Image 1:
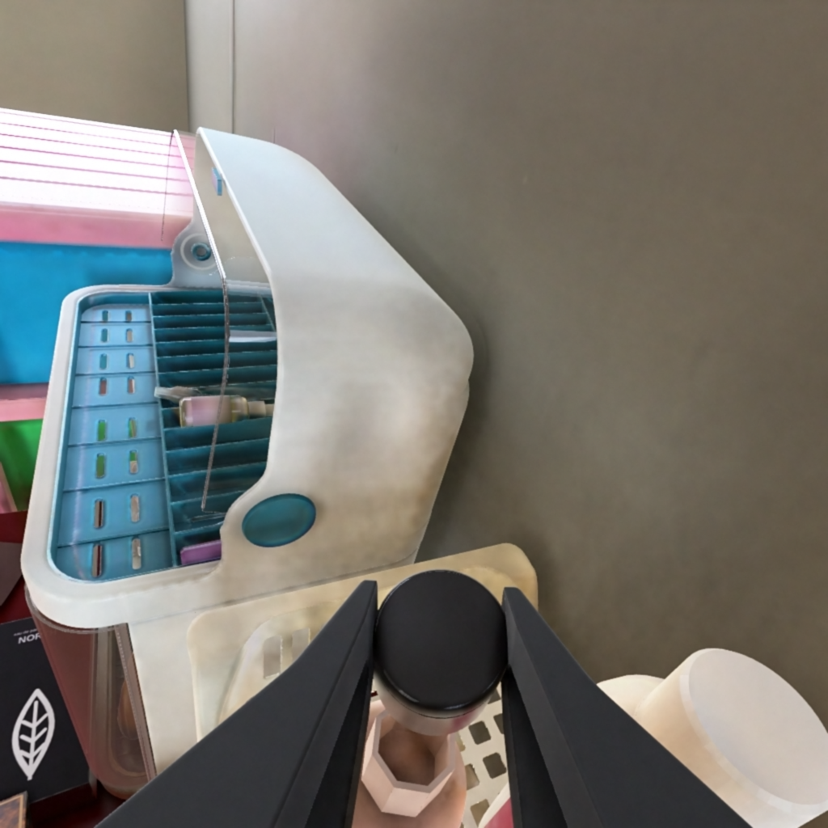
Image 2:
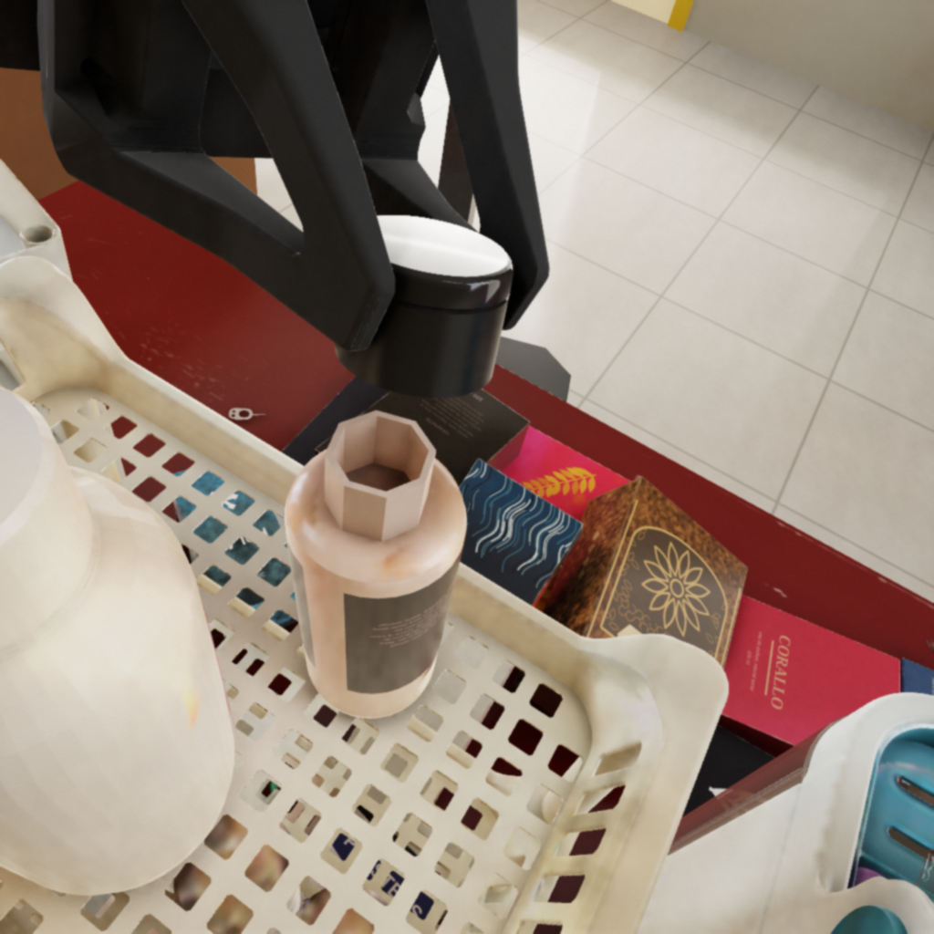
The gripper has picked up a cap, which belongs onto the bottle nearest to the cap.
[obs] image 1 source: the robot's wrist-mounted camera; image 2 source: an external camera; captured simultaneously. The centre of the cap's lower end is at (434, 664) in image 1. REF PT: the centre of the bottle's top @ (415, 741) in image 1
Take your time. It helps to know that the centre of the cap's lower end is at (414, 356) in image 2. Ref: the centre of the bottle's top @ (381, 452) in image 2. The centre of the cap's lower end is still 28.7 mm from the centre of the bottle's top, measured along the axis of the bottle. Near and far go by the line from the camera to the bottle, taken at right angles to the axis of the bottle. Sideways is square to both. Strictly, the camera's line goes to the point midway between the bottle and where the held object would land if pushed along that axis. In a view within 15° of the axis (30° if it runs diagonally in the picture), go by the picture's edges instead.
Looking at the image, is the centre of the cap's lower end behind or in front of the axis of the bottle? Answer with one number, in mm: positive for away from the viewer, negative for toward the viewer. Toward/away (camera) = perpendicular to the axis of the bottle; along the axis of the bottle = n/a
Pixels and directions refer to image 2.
-1.8
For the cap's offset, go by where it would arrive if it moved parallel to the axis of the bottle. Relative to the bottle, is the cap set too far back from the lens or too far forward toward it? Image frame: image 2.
Too far forward toward the lens, 1.8 mm.
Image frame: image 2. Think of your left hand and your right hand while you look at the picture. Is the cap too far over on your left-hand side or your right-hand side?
It's too far over on the right-hand side.
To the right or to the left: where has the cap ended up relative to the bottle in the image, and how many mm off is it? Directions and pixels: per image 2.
To the right, 4.0 mm
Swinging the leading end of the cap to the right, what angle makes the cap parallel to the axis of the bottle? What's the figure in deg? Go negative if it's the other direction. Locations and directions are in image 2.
2
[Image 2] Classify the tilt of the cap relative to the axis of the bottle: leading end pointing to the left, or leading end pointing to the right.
Left
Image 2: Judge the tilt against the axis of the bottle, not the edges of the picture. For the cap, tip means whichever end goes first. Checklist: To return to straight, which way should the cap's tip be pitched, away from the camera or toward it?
The tip should be pitched 17° away from the camera.
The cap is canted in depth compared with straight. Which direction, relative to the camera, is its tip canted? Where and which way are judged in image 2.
Toward the camera
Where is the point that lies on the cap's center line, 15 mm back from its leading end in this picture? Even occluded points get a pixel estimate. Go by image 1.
(435, 641)
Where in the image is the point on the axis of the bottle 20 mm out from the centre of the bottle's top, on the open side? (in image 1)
(434, 703)
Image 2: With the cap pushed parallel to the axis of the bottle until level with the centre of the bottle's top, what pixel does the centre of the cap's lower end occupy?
(400, 462)
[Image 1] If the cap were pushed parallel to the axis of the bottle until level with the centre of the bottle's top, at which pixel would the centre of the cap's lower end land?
(407, 723)
